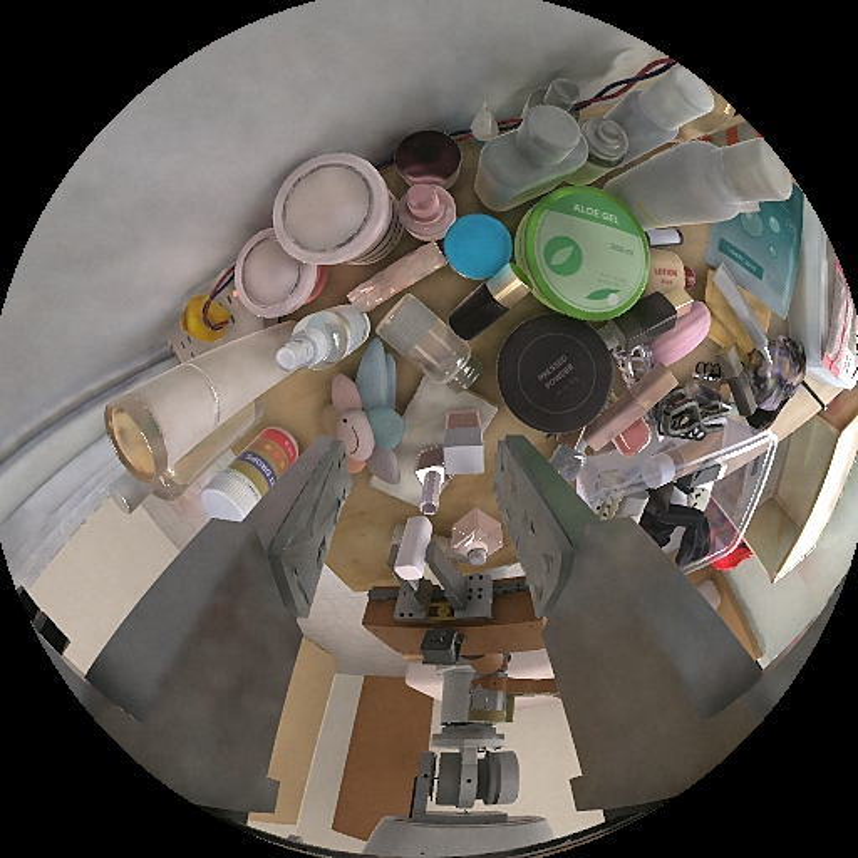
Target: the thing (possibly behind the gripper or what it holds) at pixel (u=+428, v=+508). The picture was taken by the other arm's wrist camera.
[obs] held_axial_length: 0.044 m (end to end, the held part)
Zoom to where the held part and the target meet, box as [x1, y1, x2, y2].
[340, 440, 510, 610]
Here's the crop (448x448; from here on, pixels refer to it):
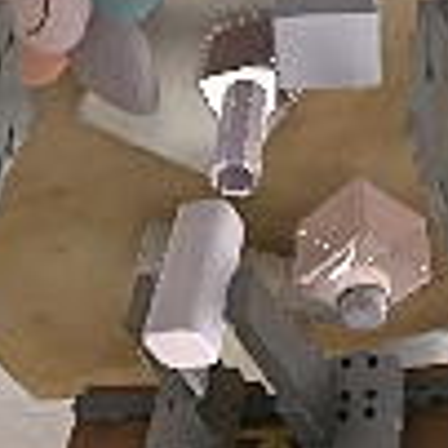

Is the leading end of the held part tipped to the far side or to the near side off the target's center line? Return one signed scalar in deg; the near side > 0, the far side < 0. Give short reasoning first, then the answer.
Leading end at [211, 220]
30 mm back along its center line: [190, 306]
If it were straight, that would be at [197, 305]
The difference has a component of 2.9 px to the far side
At about 2.42 px/mm, that's 2.9 / 2.42 = 1.2 mm
Its back end leans asin(1.2 / 30) = 2° that way, so its leading end points to the near side
Answer: 2

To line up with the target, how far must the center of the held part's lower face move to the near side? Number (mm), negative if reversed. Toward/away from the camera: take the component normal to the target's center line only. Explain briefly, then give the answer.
Leading end at [211, 220], target at [234, 178]
Gap along the axis ≈ 14.8 mm
Pushed straight on, it lands at [217, 183]
Its miss has a component of 7.3 px to the far side
Scale that way ≈ 2.53 px/mm
Offset = 7.3 / 2.53 = 2.9 mm
Answer: 2.9
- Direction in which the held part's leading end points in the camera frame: [0.15, -0.49, 0.86]
